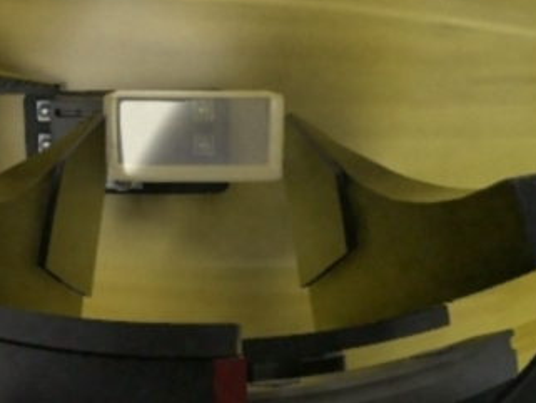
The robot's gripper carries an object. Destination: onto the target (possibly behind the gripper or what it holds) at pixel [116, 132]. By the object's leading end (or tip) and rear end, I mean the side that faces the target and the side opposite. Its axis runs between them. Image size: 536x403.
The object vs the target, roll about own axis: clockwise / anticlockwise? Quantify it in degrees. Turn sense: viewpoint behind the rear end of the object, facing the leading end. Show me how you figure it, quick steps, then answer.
Across its leading end, its midline runs from (114, 129) to (271, 129)
Matched to the target, that would run from (114, 130) to (271, 128)
So it's rolled about 1° clockwise
Answer: clockwise, 1 deg
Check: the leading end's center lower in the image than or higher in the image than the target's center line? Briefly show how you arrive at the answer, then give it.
Leading end at (193, 129), target at (116, 132)
Gap along the axis ≈ 3.1 mm
Pushed straight on, it lands at (193, 128)
Its miss has a component of 3.7 px toward the top of the picture
Scale that way ≈ 2.32 px/mm
Offset = 3.7 / 2.32 = 1.6 mm
Answer: higher
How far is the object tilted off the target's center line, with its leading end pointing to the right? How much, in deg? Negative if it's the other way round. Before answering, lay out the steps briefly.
Leading end at (193, 129)
20 mm back along its center line: (193, 137)
If it were straight, that would be at (194, 137)
The difference has a component of 0.2 px to the left
At about 2.71 px/mm, that's 0.2 / 2.71 = 0.1 mm
Its rear end leans asin(0.1 / 20) = 0° that way
Answer: 0
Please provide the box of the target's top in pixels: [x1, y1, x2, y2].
[47, 97, 188, 164]
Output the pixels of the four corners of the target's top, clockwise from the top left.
(47, 98), (188, 97), (188, 164), (50, 163)
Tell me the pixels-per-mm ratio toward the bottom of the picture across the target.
2.3
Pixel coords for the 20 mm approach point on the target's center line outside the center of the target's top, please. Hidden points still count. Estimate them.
(107, 139)
